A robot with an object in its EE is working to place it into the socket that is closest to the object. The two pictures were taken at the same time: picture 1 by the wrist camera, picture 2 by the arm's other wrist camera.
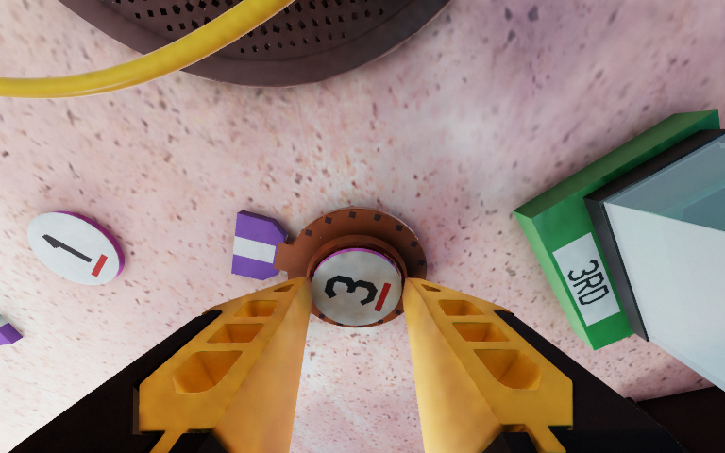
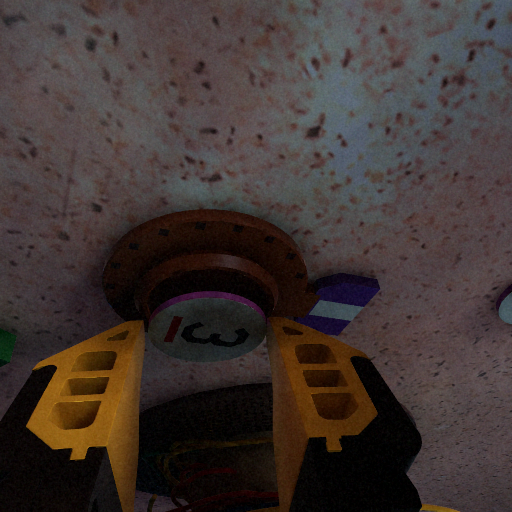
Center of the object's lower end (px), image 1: (356, 286)
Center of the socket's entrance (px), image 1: (356, 285)
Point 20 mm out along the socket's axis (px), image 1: (356, 316)
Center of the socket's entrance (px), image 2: (207, 308)
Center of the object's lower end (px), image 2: (208, 325)
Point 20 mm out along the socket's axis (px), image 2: (208, 360)
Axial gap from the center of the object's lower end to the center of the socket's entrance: 4.9 mm
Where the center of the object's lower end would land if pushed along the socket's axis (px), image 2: (207, 313)
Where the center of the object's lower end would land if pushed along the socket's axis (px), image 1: (356, 280)
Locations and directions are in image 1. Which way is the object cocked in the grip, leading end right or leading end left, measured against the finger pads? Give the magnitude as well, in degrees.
Can't tell exactly from this view: somewhere between 26.0° left and 4.0° right. I'd look again from closer, or from another side.
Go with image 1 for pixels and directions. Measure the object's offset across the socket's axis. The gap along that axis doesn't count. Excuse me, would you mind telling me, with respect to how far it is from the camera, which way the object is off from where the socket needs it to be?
Too near the camera
